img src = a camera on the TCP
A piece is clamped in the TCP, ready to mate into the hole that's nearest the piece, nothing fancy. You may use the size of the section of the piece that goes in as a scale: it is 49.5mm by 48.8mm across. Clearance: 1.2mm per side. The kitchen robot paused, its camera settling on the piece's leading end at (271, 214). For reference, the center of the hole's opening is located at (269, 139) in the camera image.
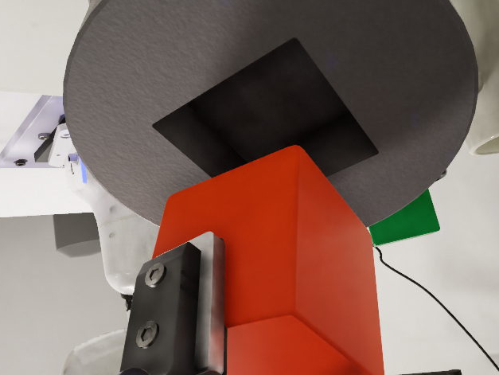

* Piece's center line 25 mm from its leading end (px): (267, 282)
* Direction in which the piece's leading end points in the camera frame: [0.08, -0.76, 0.65]

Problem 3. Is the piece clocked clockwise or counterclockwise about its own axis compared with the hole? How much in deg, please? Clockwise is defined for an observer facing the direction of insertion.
1° clockwise

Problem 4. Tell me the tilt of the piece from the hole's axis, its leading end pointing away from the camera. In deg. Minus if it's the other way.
0

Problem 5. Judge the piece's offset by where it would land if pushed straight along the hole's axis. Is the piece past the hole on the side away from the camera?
Yes

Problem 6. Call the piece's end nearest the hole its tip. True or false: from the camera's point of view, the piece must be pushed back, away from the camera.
False

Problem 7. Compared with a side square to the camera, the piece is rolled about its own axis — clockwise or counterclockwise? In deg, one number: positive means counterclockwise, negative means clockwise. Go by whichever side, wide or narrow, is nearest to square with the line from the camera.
35

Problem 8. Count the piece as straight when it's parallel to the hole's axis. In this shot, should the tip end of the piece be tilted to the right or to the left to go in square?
It should be tilted to the left.
